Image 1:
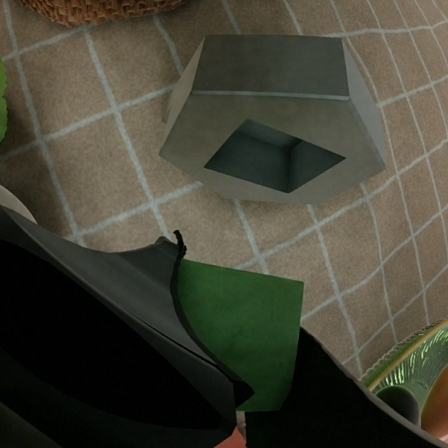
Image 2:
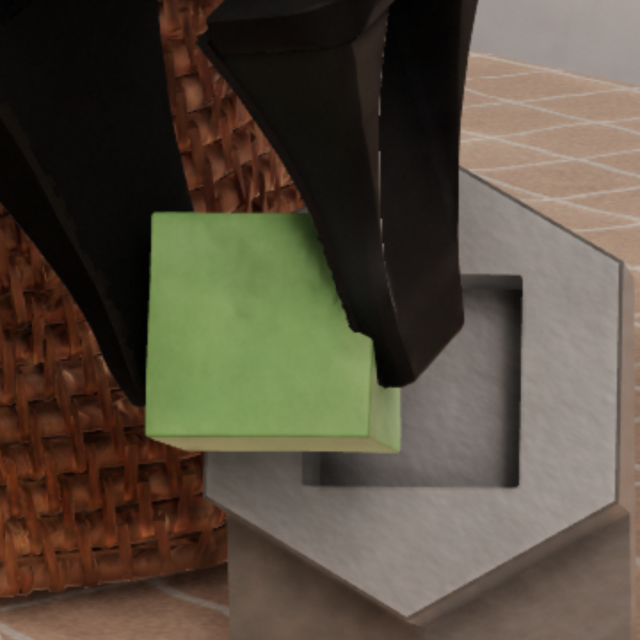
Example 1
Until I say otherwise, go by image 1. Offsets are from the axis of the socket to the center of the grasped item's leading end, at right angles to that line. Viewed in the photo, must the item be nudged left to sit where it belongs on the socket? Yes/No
No
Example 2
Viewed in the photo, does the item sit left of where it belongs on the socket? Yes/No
Yes
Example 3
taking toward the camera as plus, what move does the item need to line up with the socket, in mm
-6.6 mm
